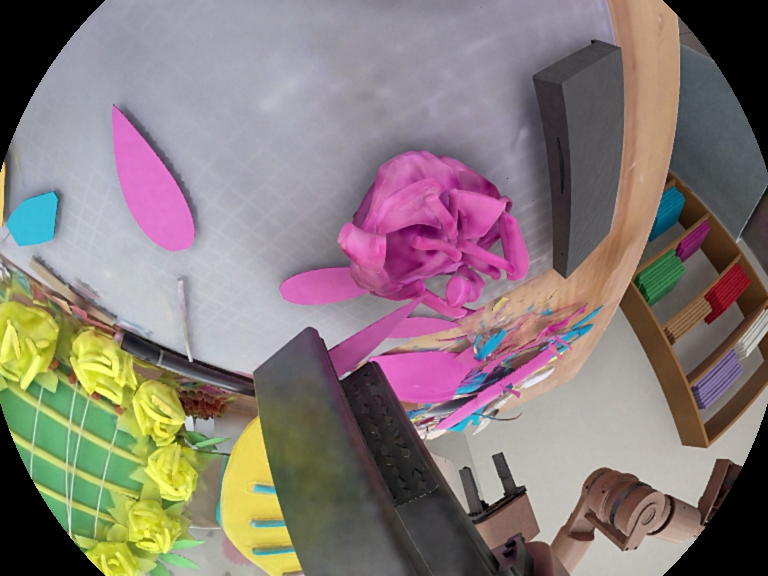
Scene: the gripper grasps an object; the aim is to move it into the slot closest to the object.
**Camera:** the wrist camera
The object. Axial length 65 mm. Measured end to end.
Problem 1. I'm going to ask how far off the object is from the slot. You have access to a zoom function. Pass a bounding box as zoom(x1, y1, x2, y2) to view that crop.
zoom(230, 40, 590, 400)
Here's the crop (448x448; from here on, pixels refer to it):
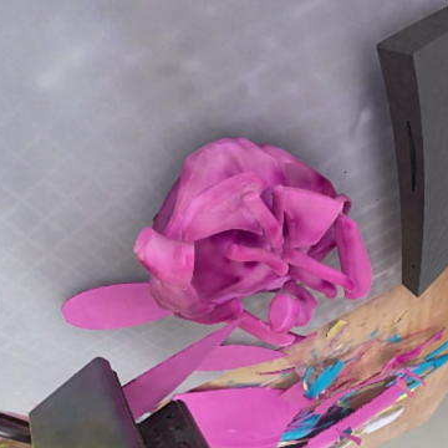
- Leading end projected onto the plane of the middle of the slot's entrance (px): (422, 162)

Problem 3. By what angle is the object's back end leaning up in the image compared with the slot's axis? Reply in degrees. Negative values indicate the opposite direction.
1

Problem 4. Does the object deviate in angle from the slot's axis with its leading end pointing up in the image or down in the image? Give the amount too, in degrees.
1° down
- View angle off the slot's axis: 53°

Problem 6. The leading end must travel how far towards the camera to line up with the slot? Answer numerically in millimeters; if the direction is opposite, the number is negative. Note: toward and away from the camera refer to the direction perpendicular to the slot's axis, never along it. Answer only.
-2.3

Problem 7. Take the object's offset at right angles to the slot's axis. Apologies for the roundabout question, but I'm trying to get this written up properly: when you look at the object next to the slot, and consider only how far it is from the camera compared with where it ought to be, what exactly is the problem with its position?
It's too close to the camera
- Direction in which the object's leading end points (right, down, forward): [0.77, -0.63, -0.14]
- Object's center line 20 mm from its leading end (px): (180, 366)
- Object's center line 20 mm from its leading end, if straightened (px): (180, 367)
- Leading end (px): (245, 315)

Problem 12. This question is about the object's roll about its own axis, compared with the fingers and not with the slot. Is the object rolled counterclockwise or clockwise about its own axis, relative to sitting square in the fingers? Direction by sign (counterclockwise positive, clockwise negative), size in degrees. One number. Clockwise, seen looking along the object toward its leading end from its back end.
-14

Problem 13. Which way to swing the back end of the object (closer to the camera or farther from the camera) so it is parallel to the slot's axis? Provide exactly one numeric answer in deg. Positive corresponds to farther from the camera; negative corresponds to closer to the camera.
-1
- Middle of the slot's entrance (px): (413, 159)

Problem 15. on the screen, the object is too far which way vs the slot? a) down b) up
a

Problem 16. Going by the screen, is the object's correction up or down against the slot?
The correction is up on the screen.
